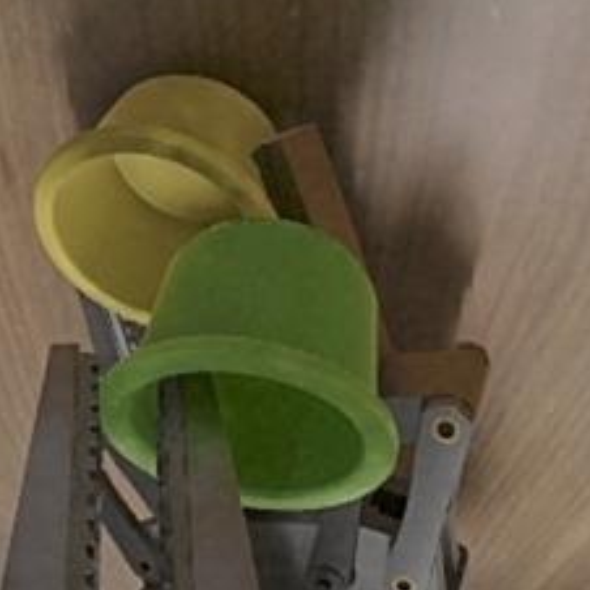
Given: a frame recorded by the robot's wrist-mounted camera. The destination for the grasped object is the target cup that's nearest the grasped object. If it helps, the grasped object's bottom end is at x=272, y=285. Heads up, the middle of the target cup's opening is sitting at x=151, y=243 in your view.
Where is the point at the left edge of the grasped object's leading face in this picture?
x=180, y=257
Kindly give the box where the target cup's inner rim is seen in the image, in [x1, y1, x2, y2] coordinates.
[52, 154, 258, 318]
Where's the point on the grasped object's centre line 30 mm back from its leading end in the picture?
x=247, y=422
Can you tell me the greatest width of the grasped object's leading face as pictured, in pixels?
192 px
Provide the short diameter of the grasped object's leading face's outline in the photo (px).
125 px
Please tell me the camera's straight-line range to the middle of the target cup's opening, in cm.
15.7 cm
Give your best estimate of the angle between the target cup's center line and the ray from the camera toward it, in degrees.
46.5 deg
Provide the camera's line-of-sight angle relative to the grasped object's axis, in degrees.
49.7 deg
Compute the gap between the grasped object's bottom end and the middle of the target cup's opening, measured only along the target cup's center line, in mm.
9.2 mm
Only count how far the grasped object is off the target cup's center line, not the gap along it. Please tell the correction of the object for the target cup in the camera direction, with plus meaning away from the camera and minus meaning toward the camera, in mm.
+10.7 mm
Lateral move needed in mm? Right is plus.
-25.3 mm
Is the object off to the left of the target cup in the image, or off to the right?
It's off to the right.
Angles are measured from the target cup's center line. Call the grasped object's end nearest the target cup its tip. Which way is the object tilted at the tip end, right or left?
Left
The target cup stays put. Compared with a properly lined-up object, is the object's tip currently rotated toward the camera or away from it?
The tip is rotated 2.7° toward the camera.
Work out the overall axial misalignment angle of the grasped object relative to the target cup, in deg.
5.9 deg
